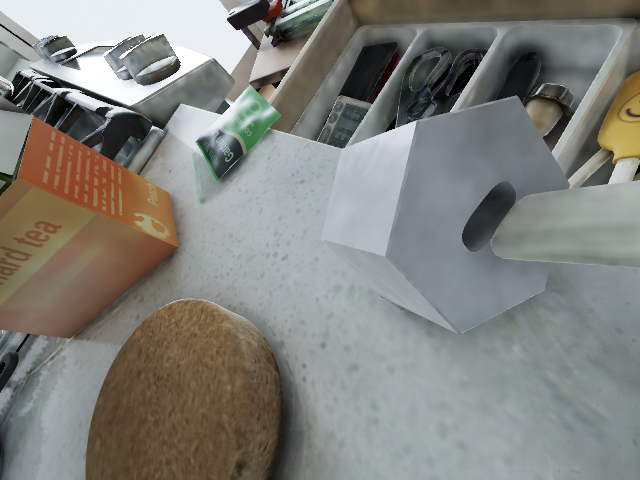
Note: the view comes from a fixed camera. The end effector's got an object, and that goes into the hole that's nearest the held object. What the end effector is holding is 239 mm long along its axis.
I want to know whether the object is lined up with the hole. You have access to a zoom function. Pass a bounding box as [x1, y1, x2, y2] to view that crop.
[390, 100, 640, 350]
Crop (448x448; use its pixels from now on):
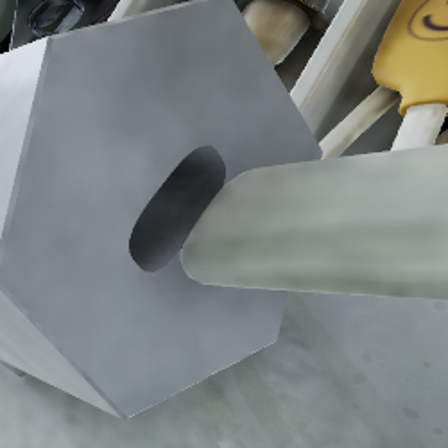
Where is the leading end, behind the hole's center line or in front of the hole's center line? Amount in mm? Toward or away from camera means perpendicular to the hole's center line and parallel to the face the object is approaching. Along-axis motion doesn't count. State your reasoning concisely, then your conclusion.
Leading end at (210, 225), hole at (178, 208)
Gap along the axis ≈ 7.5 mm
Pushed straight in, it lands at (164, 222)
Its miss has a component of 13.1 px toward the viewer
Scale that way ≈ 5.28 px/mm
Offset = 13.1 / 5.28 = 2.5 mm
Answer: in front, 2.5 mm
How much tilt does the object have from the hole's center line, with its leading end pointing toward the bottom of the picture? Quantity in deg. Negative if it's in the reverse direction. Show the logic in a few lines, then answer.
Leading end at (210, 225)
10 mm back along its center line: (286, 223)
If it were straight, that would be at (287, 231)
The difference has a component of 8.0 px toward the top of the picture
At about 8.74 px/mm, that's 8.0 / 8.74 = 0.9 mm
Its back end leans asin(0.9 / 10) = 5° that way, so its leading end points toward the bottom of the picture
Answer: 5
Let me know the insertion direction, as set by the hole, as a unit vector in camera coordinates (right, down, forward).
[-0.35, -0.10, 0.93]
